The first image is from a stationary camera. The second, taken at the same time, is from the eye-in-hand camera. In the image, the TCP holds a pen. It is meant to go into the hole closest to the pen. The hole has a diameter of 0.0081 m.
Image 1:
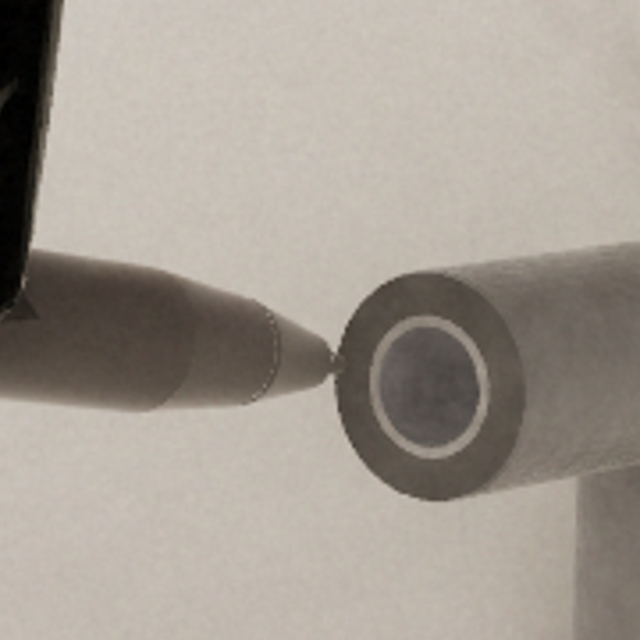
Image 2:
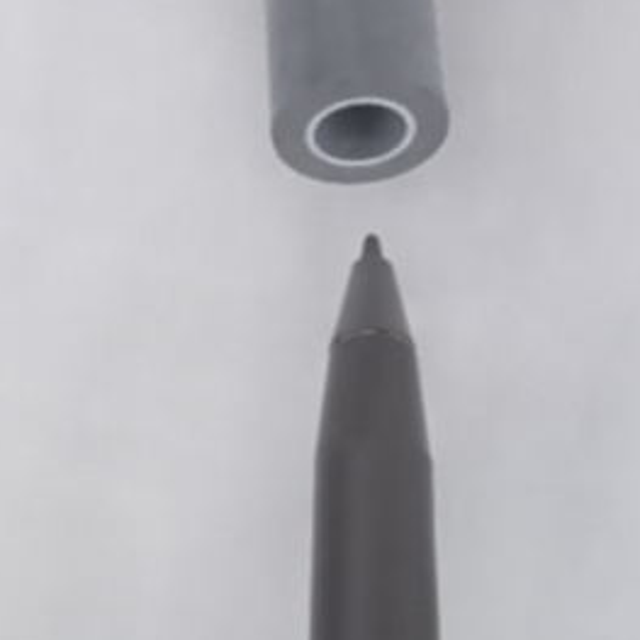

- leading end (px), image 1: (341,365)
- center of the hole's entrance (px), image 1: (428,386)
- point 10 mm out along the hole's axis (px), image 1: (343,401)
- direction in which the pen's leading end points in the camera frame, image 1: [0.57, 0.09, 0.82]
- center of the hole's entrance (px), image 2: (360,133)
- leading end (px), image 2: (371,235)
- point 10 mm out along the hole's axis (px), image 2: (369,234)
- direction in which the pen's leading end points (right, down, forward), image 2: [0.02, -0.90, 0.43]
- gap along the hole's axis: 12 mm
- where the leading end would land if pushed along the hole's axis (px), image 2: (360,112)
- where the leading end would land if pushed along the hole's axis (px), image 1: (442,349)

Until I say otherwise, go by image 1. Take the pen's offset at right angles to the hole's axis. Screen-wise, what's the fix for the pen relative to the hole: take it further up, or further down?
Take it further down on the screen.

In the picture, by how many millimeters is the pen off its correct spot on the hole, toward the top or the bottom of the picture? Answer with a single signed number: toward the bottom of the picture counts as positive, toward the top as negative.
-2 mm

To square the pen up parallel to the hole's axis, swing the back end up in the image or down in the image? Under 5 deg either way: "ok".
down

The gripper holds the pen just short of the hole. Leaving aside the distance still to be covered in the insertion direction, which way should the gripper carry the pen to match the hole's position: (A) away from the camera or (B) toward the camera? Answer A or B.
A

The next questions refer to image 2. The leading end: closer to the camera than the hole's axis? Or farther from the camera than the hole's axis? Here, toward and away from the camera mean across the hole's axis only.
closer

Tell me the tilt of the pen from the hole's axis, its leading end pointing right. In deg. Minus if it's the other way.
4
